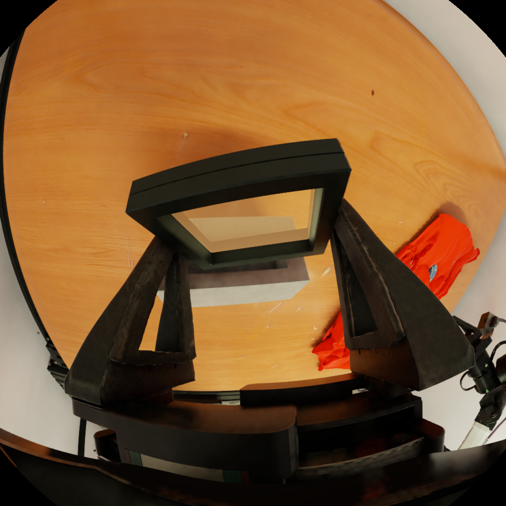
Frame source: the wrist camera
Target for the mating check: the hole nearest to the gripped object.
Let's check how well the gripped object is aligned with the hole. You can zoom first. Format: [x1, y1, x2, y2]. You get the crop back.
[170, 90, 410, 330]
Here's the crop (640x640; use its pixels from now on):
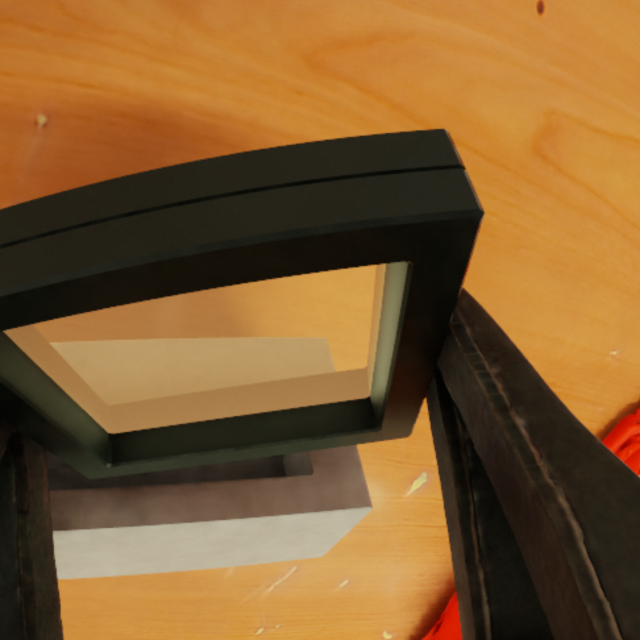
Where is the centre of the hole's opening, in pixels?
(165, 455)
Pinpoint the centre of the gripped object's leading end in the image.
(242, 430)
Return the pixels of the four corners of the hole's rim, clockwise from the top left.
(15, 433), (302, 420), (314, 474), (14, 492)
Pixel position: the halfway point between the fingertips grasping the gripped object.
(212, 336)
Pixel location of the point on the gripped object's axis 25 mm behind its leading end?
(221, 381)
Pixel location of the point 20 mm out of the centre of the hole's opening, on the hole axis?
(173, 411)
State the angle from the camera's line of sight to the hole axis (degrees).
27
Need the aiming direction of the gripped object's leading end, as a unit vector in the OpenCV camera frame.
[0.18, 0.33, 0.93]
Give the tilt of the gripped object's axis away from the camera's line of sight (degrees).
21
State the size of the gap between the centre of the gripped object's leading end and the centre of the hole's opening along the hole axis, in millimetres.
18.1
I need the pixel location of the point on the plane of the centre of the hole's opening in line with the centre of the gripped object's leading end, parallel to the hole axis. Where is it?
(227, 466)
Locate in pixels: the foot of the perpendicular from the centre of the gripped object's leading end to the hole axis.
(172, 416)
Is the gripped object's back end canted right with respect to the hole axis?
no
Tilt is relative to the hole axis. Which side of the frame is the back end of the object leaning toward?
Left
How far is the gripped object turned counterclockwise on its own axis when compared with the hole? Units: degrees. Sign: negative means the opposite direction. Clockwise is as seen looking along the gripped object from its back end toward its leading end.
-4
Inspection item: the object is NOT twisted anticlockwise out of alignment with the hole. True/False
True
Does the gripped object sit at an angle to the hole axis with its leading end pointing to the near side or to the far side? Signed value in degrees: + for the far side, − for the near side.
14
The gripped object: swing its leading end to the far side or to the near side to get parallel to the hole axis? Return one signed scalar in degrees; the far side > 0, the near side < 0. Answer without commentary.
-14
